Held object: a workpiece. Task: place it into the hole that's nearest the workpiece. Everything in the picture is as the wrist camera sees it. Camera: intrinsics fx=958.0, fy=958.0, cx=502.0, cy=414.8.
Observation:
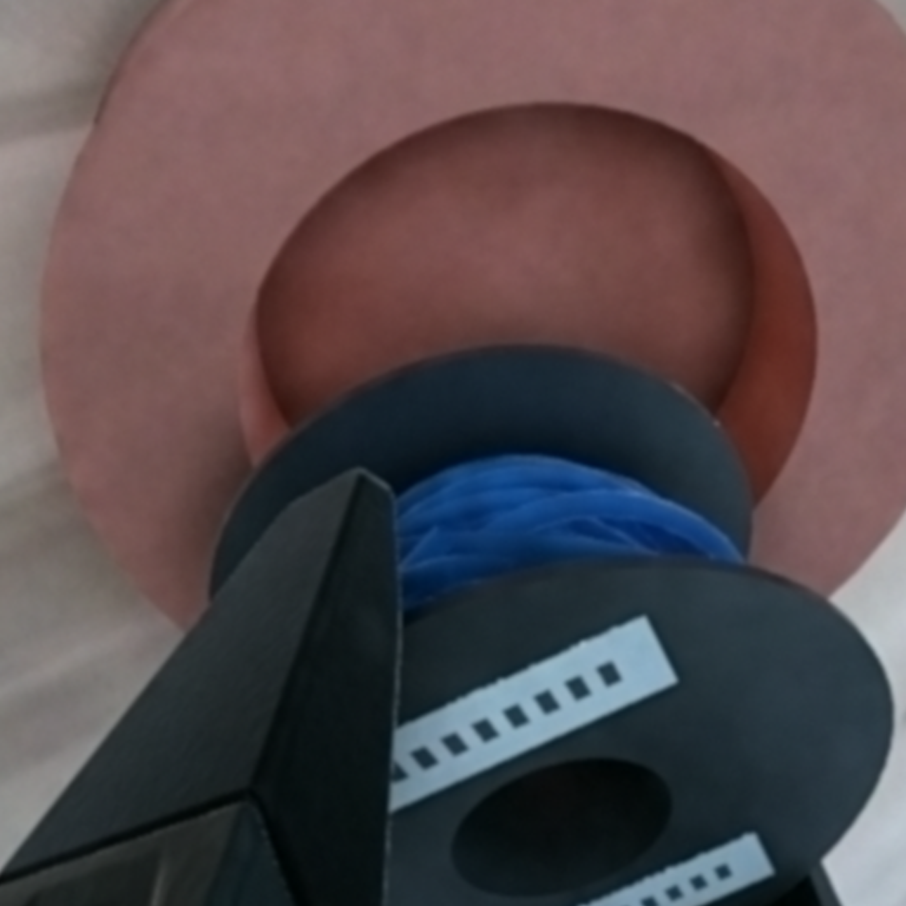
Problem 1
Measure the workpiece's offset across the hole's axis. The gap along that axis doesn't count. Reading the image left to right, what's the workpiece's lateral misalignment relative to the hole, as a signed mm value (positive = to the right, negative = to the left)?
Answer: -11.3 mm
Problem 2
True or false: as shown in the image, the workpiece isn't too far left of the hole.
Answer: False
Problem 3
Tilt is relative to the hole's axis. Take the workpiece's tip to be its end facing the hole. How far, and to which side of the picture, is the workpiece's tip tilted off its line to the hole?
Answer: 3° to the left
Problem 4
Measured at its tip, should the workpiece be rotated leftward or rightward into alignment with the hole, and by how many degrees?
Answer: Rightward, 3°
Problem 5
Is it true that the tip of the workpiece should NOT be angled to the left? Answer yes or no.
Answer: yes
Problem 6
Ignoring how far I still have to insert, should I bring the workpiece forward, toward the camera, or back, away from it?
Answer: I should bring it forward.
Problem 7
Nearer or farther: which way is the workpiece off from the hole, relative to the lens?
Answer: Farther
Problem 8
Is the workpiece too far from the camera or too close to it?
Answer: Too far from the camera, by 21.4 mm.
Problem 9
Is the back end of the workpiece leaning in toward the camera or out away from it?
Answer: away
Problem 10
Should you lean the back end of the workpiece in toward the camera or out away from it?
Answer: toward
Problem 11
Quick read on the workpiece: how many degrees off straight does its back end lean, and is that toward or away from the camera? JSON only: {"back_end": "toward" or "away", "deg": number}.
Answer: {"back_end": "away", "deg": 6}
